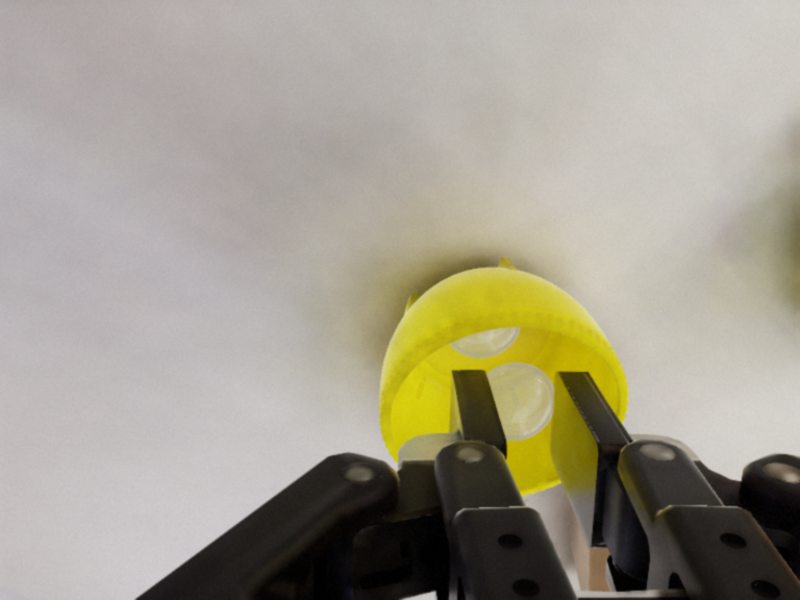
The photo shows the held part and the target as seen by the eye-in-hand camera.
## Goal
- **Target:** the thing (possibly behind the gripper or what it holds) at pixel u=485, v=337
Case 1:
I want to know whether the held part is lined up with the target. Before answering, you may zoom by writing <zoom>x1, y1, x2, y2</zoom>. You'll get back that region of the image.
<zoom>420, 300, 580, 460</zoom>
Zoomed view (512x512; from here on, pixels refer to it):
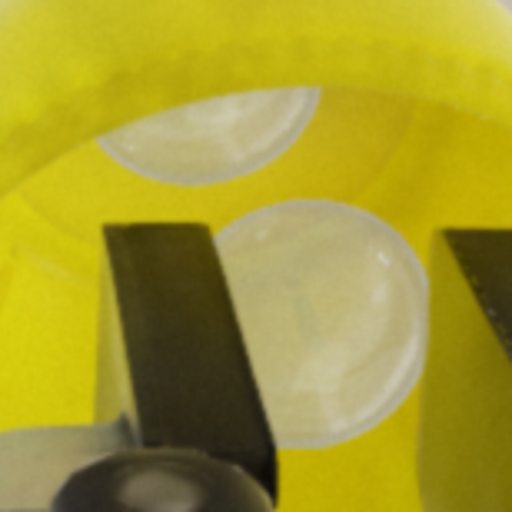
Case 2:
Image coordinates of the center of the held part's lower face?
(295, 306)
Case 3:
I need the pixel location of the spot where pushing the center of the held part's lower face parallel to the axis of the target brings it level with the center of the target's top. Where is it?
(244, 113)
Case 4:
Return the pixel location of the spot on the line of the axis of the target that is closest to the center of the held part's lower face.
(256, 314)
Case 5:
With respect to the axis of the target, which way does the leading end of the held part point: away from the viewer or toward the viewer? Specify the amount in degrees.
Away, 9°
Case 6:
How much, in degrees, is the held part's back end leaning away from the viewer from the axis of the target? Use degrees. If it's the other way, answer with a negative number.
-9
